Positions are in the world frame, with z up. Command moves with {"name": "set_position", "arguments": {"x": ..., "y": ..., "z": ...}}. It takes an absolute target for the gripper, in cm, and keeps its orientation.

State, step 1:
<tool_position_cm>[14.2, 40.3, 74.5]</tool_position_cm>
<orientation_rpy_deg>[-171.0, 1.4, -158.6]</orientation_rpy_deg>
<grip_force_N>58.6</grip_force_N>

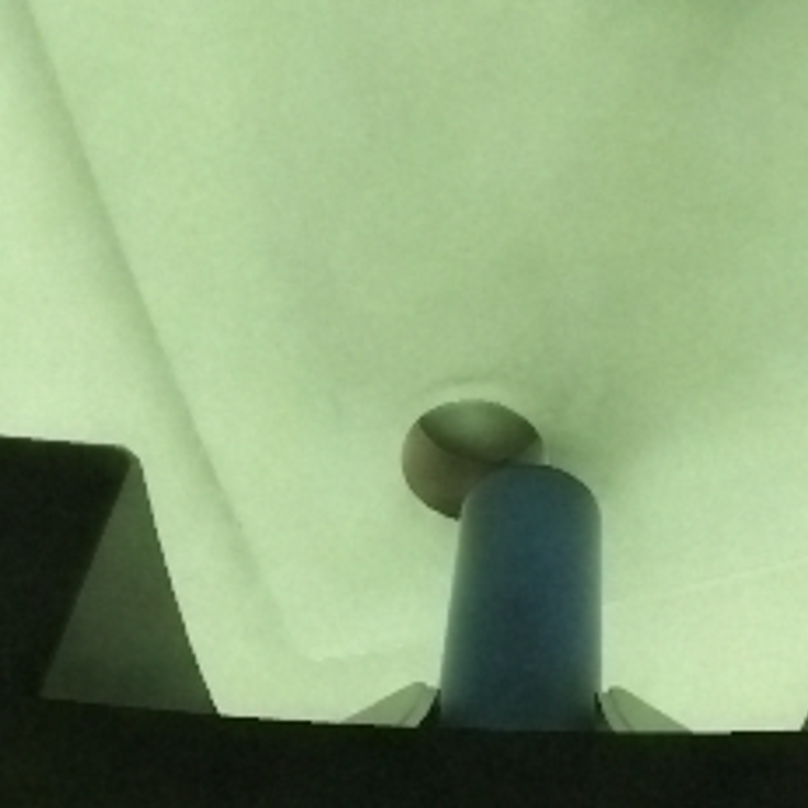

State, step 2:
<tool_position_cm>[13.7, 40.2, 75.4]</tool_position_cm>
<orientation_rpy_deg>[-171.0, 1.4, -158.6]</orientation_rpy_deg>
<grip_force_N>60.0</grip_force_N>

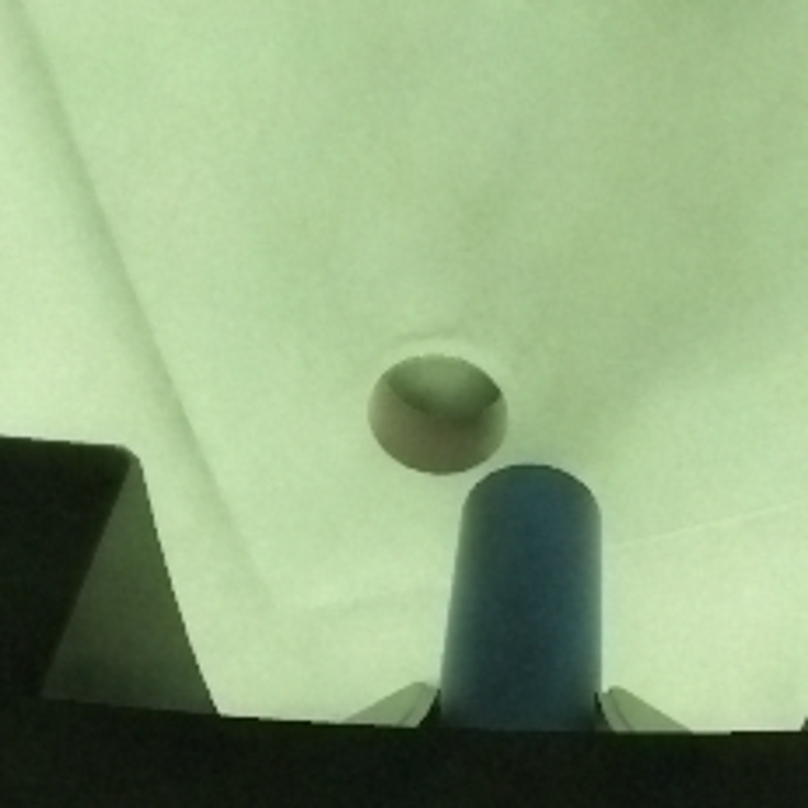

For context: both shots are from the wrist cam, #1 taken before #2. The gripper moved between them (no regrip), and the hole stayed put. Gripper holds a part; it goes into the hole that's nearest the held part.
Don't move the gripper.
{"name": "set_position", "arguments": {"x": 13.7, "y": 40.2, "z": 75.4}}
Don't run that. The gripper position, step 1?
[14.2, 40.3, 74.5]
